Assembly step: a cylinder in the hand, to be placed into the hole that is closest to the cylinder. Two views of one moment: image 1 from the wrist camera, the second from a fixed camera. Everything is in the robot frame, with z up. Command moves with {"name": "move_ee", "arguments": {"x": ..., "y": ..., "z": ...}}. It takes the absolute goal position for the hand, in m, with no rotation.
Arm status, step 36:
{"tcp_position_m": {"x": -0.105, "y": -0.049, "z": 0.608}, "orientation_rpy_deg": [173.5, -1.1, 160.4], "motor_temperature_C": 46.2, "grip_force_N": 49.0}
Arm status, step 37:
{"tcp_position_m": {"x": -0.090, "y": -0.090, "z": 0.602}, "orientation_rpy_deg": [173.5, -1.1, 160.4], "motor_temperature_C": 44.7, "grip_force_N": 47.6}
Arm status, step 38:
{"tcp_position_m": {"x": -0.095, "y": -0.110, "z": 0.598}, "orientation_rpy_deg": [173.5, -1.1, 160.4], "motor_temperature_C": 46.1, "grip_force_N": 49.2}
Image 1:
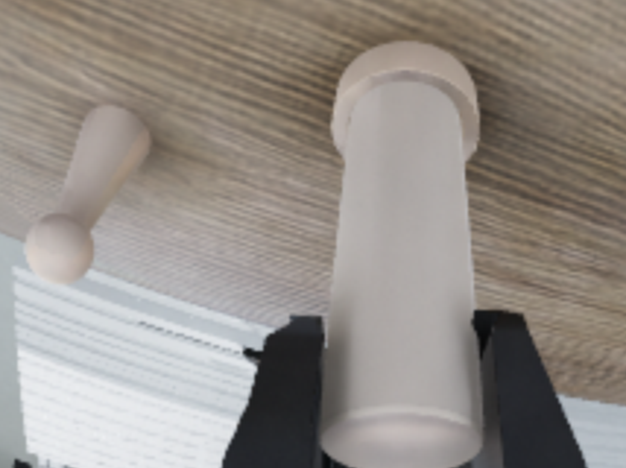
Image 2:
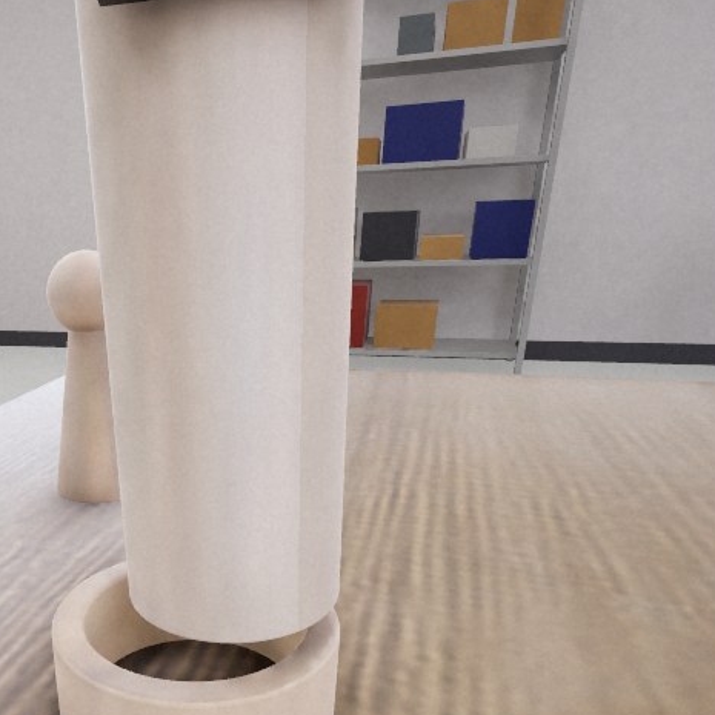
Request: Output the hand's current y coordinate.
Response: -0.110 m
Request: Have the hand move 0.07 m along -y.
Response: {"name": "move_ee", "arguments": {"x": -0.095, "y": -0.180, "z": 0.598}}
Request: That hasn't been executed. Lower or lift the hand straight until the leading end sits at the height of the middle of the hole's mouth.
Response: {"name": "move_ee", "arguments": {"x": -0.095, "y": -0.110, "z": 0.594}}
